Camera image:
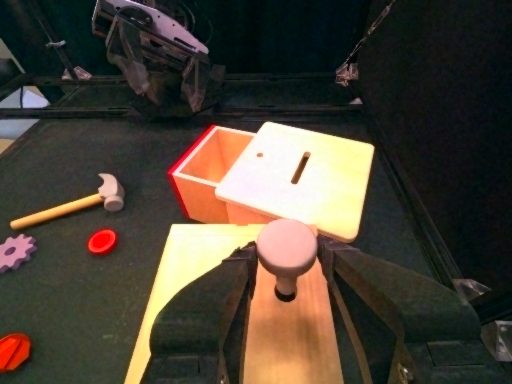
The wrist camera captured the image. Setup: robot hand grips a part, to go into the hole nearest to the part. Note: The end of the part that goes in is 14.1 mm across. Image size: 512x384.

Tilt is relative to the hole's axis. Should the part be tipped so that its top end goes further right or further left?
right
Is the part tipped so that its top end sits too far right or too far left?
left
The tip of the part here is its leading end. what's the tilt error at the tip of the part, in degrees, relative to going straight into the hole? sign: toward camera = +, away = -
+2°
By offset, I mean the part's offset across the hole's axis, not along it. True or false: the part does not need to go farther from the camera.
True
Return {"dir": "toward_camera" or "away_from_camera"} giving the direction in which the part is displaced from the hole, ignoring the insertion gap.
{"dir": "away_from_camera"}
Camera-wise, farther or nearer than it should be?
Farther
